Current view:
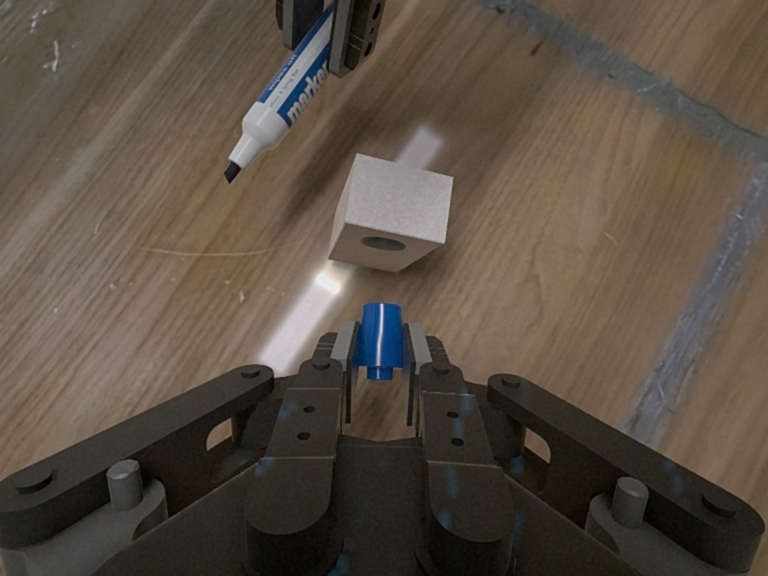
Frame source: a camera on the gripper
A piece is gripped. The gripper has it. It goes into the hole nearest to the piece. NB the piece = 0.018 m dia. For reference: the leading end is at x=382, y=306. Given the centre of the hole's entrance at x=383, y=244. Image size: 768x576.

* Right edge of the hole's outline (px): x=406, y=247
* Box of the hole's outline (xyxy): [360, 236, 406, 250]
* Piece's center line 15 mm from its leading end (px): x=381, y=344
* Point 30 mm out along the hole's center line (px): x=372, y=311
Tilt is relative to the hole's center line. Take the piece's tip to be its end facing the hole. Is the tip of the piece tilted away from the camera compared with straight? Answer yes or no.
yes
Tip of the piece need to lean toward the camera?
Yes
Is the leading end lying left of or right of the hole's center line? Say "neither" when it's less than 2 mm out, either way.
Right
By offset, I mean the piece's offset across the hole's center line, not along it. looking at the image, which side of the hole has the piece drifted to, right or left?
right
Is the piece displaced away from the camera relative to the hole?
No
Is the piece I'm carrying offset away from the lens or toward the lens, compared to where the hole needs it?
It's offset toward the lens.
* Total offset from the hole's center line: 13.5 mm
